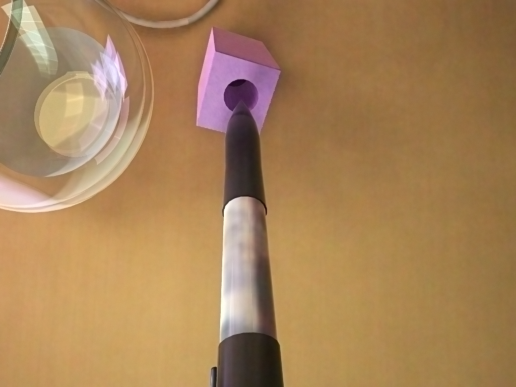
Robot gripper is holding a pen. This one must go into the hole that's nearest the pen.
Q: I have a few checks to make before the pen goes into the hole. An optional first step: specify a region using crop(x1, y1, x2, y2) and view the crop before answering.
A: crop(190, 50, 310, 170)
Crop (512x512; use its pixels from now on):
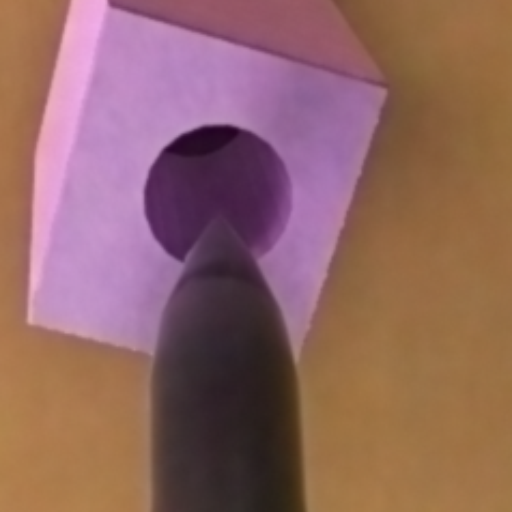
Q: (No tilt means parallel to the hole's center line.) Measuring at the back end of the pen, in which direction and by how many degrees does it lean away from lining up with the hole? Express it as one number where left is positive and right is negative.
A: +6°
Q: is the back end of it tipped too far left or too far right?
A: left
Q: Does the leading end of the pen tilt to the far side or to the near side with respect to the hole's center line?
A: near side
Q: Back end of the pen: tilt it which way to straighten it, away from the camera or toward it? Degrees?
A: Toward the camera, 8°
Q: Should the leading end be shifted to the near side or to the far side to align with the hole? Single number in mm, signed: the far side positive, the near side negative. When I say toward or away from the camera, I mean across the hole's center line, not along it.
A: 0.0
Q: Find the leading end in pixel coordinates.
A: (219, 227)
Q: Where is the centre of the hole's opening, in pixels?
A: (218, 199)
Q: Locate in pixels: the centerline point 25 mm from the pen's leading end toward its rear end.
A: (225, 414)
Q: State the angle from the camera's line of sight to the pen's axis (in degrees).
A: 27°
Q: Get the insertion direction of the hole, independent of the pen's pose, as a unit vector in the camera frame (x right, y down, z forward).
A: [-0.12, -0.51, 0.85]
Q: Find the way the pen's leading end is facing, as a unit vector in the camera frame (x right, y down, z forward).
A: [-0.05, -0.64, 0.76]
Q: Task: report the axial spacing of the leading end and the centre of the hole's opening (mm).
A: 6.2 mm
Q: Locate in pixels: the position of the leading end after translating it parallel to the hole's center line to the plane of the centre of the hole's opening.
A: (212, 201)
